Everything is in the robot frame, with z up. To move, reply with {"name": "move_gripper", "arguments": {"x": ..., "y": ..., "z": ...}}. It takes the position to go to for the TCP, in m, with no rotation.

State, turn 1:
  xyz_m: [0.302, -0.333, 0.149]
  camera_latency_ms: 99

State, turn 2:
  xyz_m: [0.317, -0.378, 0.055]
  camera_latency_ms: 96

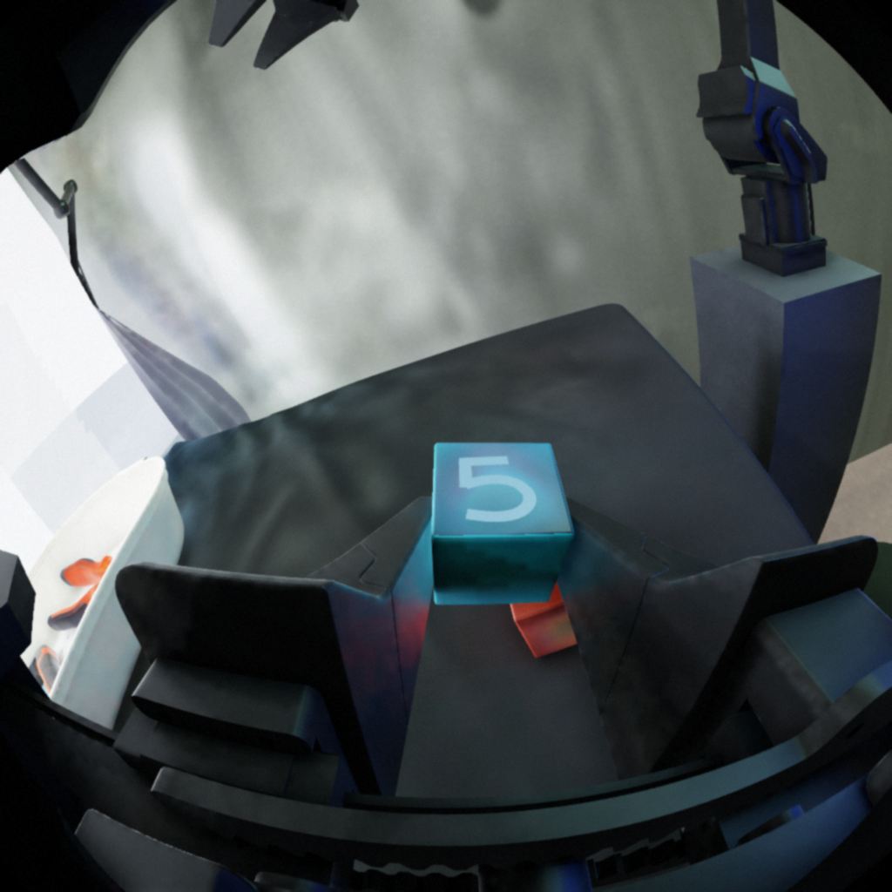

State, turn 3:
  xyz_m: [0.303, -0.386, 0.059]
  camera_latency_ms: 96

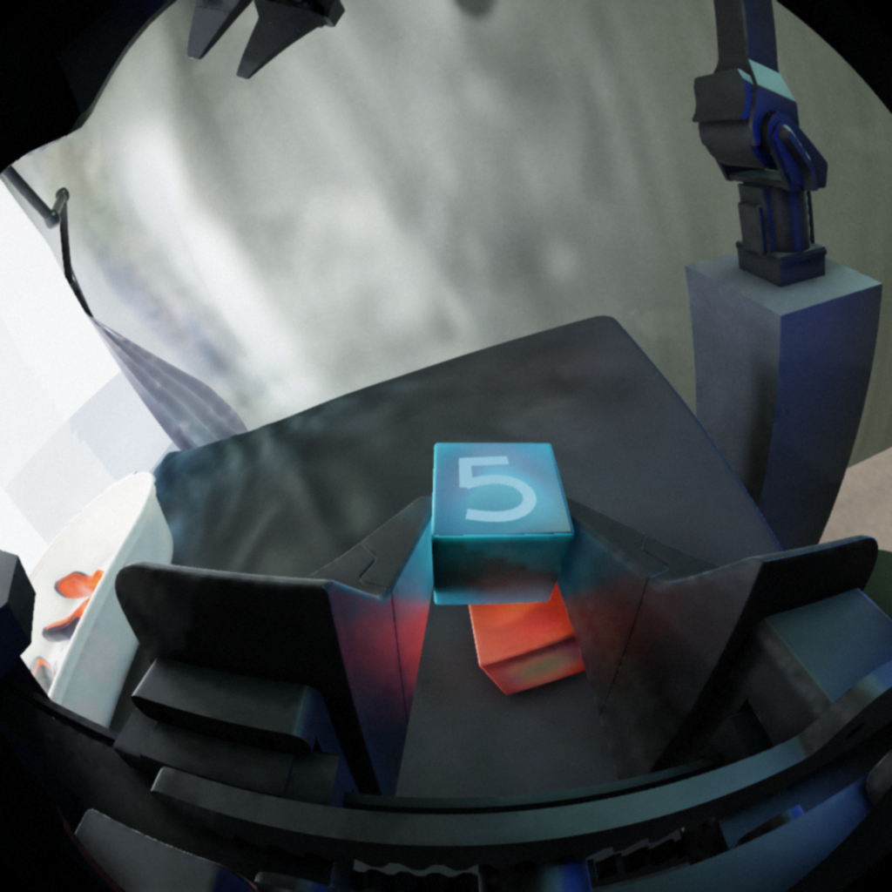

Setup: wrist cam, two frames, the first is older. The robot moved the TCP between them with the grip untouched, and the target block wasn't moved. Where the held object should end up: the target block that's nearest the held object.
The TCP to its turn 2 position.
{"name": "move_gripper", "arguments": {"x": 0.317, "y": -0.378, "z": 0.055}}
